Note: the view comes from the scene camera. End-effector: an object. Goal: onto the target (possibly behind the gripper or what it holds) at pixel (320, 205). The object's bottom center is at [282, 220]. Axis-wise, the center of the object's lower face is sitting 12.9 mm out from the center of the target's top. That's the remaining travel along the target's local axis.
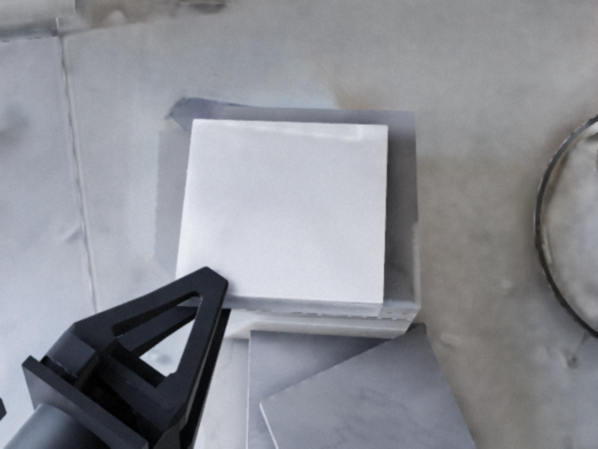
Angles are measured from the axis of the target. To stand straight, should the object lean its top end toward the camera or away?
toward

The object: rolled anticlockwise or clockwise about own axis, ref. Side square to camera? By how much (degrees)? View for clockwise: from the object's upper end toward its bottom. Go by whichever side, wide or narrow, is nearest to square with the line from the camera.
3 deg anticlockwise

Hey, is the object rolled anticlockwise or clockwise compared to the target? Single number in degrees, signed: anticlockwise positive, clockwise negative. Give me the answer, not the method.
-1

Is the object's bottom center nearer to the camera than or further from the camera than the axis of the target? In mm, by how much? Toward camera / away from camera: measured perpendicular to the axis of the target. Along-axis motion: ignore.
14.9 mm nearer

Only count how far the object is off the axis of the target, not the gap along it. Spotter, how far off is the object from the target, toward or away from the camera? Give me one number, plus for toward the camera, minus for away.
+14.9 mm

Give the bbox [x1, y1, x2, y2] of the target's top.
[216, 104, 421, 309]

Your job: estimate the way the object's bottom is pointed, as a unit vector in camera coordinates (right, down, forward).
[-0.06, 0.44, 0.90]

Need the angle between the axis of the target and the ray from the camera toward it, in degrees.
16

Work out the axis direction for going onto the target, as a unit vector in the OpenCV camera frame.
[-0.05, 0.25, 0.97]

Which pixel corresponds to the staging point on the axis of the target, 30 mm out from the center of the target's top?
[324, 189]

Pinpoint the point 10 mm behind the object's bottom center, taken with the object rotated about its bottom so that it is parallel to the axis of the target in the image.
[283, 214]

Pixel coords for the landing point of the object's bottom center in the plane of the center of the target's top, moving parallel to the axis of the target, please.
[281, 226]
